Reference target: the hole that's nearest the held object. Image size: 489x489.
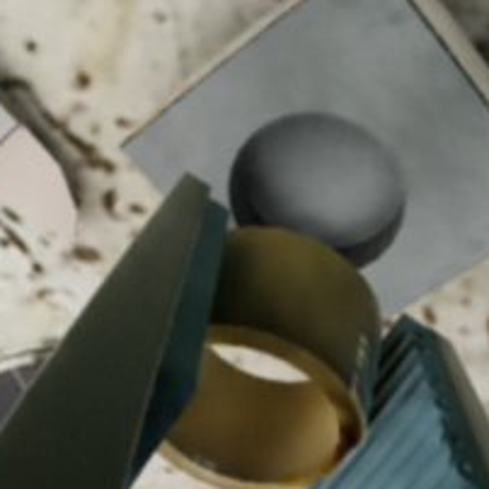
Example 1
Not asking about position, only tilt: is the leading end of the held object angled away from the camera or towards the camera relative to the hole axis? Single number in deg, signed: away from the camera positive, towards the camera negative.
-9.9
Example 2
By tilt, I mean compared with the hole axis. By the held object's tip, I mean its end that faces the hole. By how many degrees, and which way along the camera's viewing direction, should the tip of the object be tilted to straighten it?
9.9° away from the camera
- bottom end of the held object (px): [274, 317]
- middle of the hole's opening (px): [316, 197]
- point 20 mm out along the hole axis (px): [298, 254]
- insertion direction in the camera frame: [0.12, -0.56, 0.82]
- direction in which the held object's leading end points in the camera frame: [0.17, -0.68, 0.71]
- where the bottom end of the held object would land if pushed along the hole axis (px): [312, 198]
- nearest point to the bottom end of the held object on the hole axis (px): [279, 316]
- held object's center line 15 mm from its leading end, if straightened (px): [252, 389]
